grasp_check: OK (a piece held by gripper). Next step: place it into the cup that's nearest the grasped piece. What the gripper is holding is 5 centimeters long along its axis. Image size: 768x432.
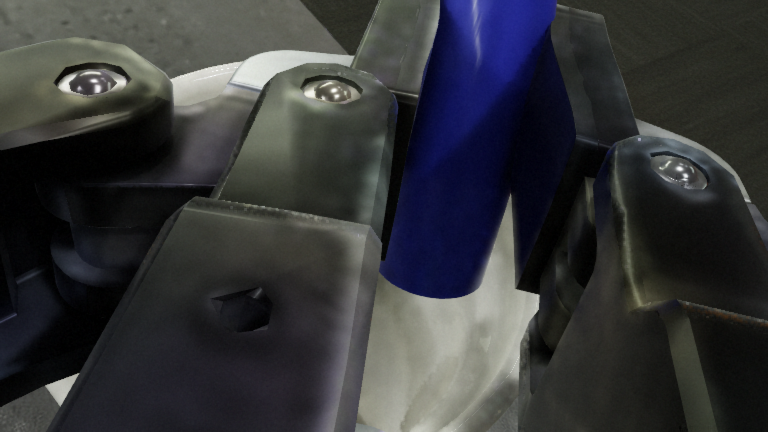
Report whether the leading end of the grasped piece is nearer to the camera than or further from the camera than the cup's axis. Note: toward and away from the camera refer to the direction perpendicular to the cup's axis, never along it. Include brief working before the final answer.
Leading end at (428, 268), cup at (300, 226)
Gap along the axis ≈ 6.2 mm
Pushed straight in, it lands at (422, 289)
Its miss has a component of 41.6 px nearer to the camera
Scale that way ≈ 4.86 px/mm
Offset = 41.6 / 4.86 = 8.6 mm
So: nearer
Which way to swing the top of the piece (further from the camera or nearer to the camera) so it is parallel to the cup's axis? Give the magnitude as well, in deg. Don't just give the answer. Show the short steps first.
If it were straight, the piece would be seen about 35° from end-on
It's seen about 61° from end-on
Its top leans 61 - 35 = 26° further from the camera, so its leading end points nearer to the camera
So: nearer, 26 deg
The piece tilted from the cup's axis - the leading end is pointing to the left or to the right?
left
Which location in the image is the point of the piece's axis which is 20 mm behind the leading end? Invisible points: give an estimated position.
(460, 152)
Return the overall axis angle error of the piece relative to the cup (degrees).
25 deg
